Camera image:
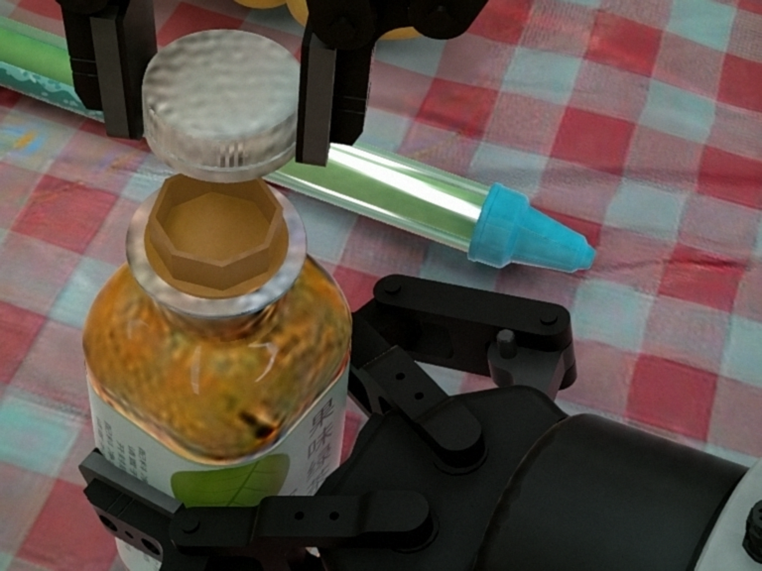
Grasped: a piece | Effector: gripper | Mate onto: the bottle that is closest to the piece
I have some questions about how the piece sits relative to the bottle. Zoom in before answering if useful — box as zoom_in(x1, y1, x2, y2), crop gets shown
zoom_in(70, 30, 360, 320)
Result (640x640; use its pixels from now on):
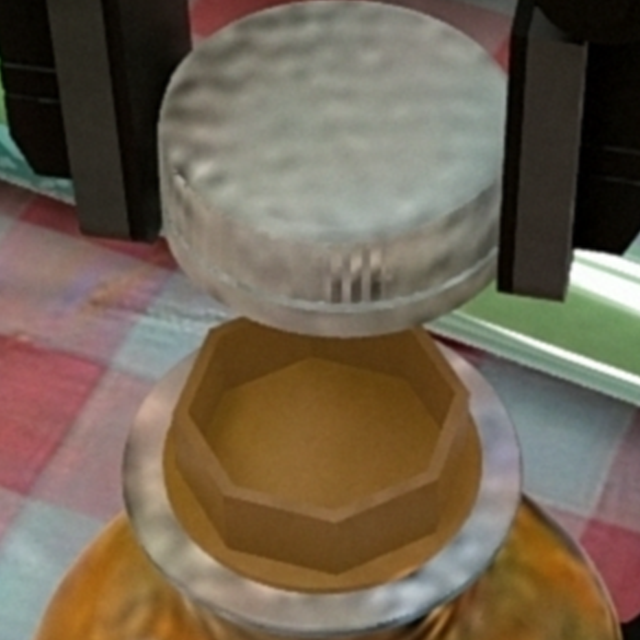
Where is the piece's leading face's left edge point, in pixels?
(162, 211)
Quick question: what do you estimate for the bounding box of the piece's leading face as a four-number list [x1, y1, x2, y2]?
[162, 92, 520, 338]
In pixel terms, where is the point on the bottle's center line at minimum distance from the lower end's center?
(318, 294)
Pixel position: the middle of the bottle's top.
(321, 402)
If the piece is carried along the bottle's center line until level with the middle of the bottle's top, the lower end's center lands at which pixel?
(344, 320)
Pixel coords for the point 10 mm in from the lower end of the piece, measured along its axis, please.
(342, 136)
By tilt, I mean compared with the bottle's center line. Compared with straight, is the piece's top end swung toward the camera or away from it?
The top end is swung away from the camera.
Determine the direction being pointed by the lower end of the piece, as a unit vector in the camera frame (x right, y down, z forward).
[-0.08, 0.64, 0.76]
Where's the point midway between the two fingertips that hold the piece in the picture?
(342, 163)
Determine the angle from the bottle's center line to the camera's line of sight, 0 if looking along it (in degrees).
38°
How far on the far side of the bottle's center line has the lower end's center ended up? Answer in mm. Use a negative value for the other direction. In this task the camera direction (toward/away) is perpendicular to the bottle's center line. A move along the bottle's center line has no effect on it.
10.8
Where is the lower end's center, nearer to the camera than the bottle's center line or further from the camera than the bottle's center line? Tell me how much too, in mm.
further, 10.8 mm
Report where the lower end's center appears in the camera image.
(342, 211)
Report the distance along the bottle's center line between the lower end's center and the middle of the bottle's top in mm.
17.2 mm
